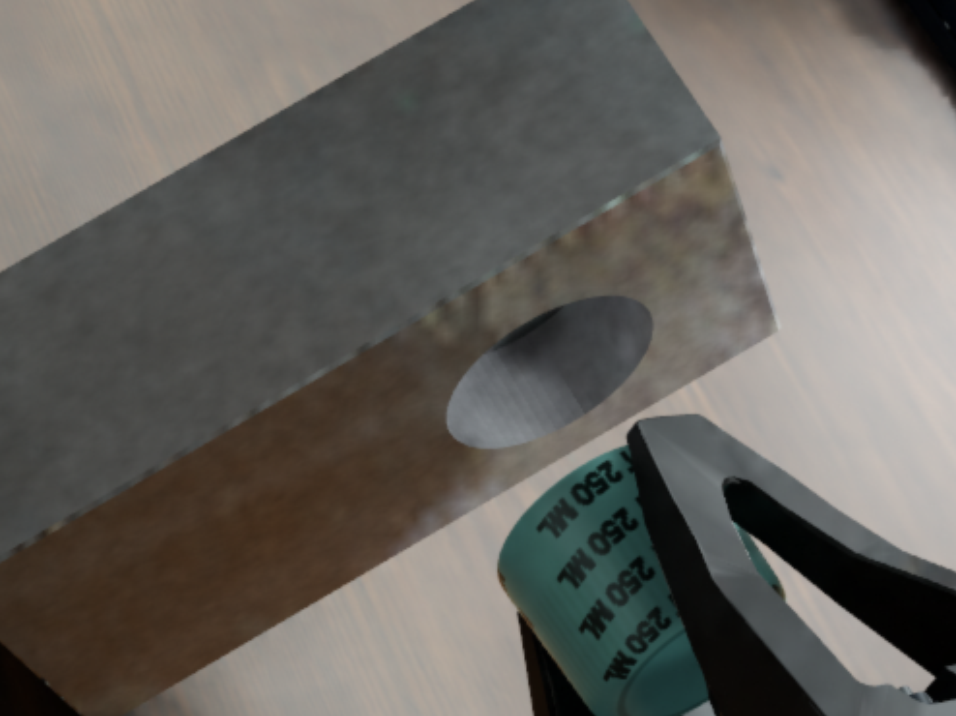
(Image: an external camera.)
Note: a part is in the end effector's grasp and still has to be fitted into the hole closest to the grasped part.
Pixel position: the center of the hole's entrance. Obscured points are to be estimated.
(550, 373)
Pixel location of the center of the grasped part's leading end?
(592, 512)
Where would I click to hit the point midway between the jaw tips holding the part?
(616, 521)
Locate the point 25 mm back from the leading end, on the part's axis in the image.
(685, 645)
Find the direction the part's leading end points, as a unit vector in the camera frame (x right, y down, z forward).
[-0.52, -0.71, 0.48]
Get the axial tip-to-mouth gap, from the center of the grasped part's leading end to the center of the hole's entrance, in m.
0.0221 m
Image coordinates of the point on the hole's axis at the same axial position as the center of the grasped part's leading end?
(622, 490)
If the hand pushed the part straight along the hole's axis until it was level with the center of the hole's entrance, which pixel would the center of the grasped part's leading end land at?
(522, 395)
